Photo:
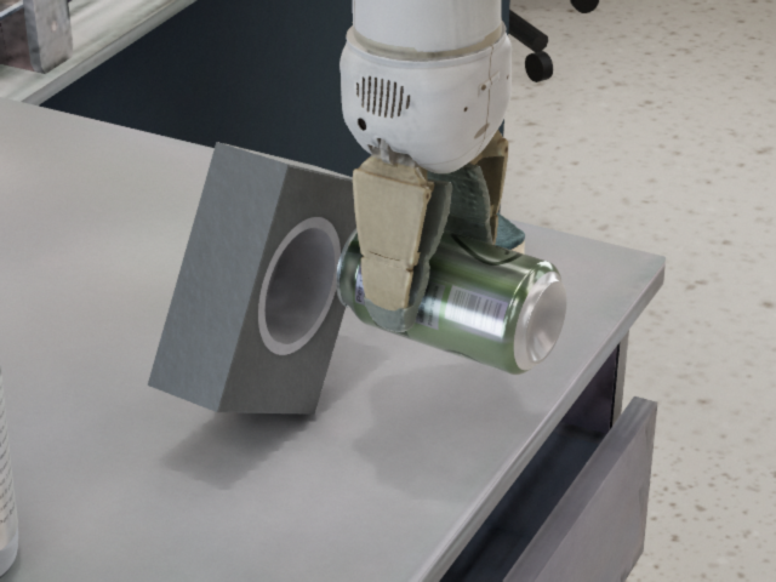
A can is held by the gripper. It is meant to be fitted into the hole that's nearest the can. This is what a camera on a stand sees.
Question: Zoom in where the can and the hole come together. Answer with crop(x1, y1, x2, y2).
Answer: crop(210, 100, 600, 490)
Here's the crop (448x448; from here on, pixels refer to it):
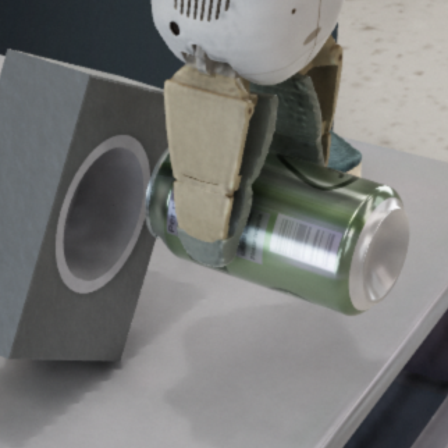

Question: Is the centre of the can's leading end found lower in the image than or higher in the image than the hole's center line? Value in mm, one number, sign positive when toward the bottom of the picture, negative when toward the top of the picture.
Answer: -23.8

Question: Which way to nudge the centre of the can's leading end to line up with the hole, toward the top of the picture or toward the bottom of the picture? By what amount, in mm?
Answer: 23.8 mm down

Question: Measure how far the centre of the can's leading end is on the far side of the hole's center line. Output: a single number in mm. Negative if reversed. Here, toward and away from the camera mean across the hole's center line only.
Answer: 1.7
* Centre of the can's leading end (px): (173,187)
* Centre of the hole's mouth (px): (104,214)
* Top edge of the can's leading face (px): (190,137)
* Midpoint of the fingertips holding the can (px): (249,235)
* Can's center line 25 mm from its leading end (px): (215,201)
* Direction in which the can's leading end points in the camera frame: [-0.84, -0.28, 0.46]
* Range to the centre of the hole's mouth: 113.3 cm
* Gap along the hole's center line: 32.0 mm
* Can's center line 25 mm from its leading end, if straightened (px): (215,201)
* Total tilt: 0°
